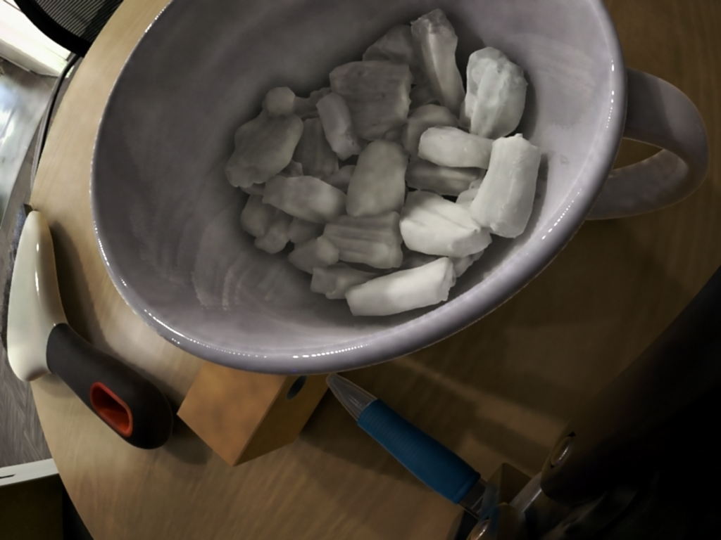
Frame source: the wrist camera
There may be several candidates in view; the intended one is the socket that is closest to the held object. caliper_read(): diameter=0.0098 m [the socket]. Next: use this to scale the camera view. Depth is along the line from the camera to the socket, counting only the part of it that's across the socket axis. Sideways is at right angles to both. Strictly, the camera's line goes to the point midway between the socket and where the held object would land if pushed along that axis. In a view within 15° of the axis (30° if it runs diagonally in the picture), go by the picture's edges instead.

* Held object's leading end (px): (330, 377)
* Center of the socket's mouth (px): (296, 387)
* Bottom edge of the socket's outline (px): (287, 399)
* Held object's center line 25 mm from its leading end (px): (388, 428)
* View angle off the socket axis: 73°
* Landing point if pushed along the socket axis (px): (316, 367)
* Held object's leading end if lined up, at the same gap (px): (311, 397)

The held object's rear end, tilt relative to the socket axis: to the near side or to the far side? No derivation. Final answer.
Near side

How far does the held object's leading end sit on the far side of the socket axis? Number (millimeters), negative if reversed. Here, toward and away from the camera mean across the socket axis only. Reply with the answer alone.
4.8

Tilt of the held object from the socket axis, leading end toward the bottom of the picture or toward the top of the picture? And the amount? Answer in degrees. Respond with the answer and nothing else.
8° up

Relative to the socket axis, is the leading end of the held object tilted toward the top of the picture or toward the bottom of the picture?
Up
